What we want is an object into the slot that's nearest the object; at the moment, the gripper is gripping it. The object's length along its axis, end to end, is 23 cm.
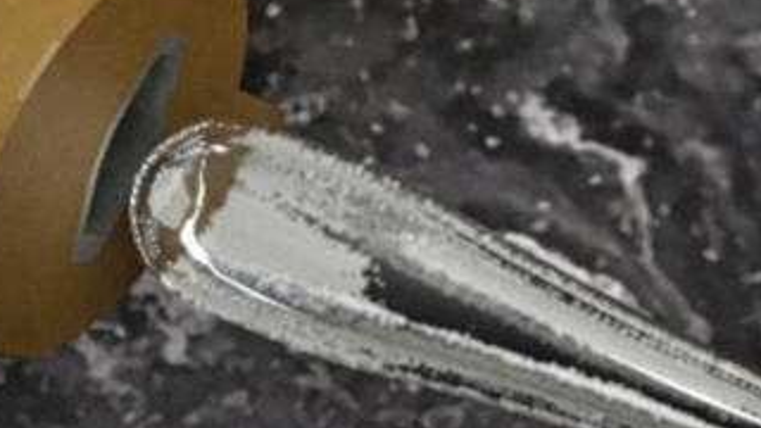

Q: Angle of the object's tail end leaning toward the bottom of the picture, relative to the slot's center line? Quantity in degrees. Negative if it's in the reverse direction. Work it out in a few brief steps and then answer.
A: Leading end at (141,175)
50 mm back along its center line: (562,349)
If it were straight, that would be at (571,339)
The difference has a component of 11.6 px toward the bottom of the picture
At about 10.16 px/mm, that's 11.6 / 10.16 = 1.1 mm
Its tail end leans asin(1.1 / 50) = 1° that way, so its leading end points toward the top of the picture
Answer: +1
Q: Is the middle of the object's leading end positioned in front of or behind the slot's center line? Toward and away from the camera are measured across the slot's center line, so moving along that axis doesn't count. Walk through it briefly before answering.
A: Leading end at (141,175), slot at (130,146)
Gap along the axis ≈ 1.8 mm
Pushed straight in, it lands at (125,170)
Its miss has a component of 7.2 px away from the viewer
Scale that way ≈ 4.11 px/mm
Offset = 7.2 / 4.11 = 1.8 mm
Answer: behind
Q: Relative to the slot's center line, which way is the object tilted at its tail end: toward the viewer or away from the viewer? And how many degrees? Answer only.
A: toward, 5 deg
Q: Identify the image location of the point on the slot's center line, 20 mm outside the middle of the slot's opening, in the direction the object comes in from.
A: (300,210)
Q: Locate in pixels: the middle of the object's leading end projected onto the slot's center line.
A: (145,152)
